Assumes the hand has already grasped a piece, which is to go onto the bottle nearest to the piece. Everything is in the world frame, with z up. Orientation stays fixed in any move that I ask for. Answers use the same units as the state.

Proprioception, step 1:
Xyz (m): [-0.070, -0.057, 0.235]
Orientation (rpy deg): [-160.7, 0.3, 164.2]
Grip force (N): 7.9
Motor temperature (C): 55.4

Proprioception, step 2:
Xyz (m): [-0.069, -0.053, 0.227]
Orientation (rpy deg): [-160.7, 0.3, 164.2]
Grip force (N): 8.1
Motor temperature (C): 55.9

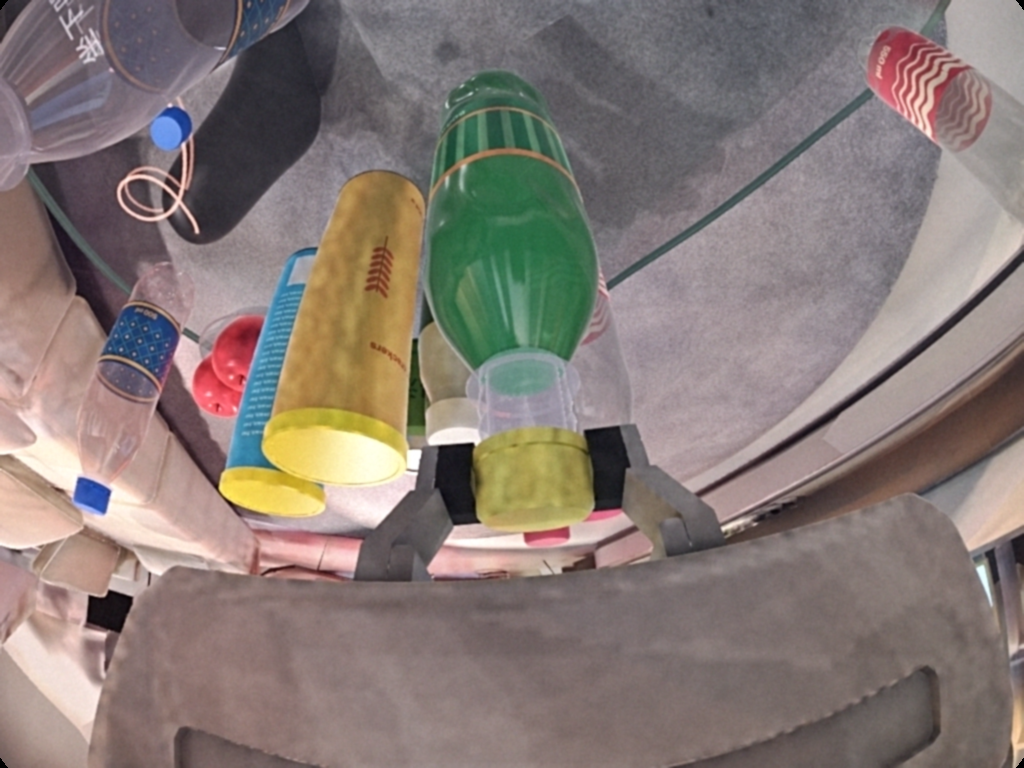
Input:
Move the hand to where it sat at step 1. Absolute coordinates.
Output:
[-0.070, -0.057, 0.235]
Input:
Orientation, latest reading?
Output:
[-160.7, 0.3, 164.2]
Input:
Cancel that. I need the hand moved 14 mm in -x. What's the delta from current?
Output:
[-0.014, 0.000, 0.000]
